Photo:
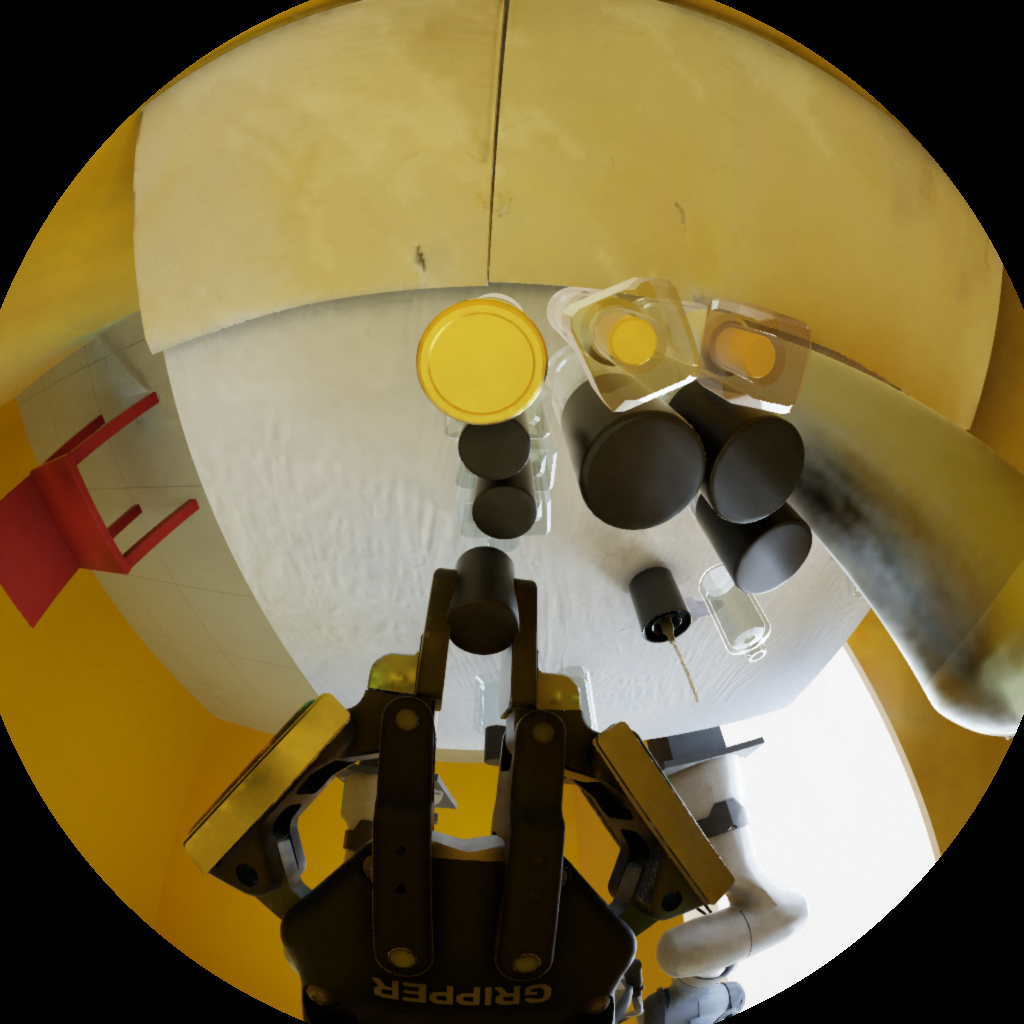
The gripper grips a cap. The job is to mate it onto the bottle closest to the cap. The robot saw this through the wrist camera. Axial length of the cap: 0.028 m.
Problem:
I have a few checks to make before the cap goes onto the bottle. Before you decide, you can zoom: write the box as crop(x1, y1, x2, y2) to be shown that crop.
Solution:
crop(400, 520, 590, 710)
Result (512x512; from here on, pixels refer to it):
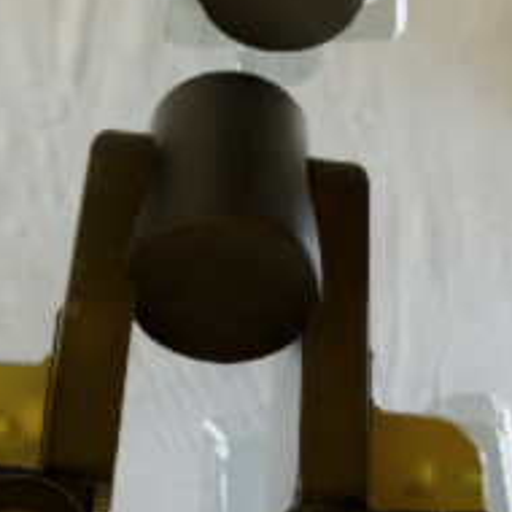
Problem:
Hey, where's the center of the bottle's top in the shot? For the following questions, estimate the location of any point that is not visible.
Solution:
[280, 51]
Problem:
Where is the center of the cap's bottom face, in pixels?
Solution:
[228, 141]
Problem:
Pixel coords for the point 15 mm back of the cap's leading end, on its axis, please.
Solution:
[225, 219]
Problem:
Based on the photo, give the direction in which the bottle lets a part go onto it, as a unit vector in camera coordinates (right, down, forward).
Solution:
[-0.01, -0.56, 0.83]
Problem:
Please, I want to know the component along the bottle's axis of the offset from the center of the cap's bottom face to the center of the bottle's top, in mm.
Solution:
18.4
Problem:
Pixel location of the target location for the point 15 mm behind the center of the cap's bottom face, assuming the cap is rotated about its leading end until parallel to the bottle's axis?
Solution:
[223, 237]
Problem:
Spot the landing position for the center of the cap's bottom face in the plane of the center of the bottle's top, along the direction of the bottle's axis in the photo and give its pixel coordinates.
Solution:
[235, 45]
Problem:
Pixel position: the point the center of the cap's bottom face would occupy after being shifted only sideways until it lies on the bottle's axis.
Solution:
[279, 148]
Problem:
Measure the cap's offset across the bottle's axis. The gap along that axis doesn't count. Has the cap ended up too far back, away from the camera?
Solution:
No
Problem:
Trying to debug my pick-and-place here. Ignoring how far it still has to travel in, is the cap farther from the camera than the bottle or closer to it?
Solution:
Closer
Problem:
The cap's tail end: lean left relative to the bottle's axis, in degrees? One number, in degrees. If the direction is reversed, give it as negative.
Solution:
-1
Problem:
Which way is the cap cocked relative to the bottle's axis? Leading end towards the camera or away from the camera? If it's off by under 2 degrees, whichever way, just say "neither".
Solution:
Away
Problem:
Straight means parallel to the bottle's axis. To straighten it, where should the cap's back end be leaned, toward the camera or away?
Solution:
It should be leaned away from the camera.
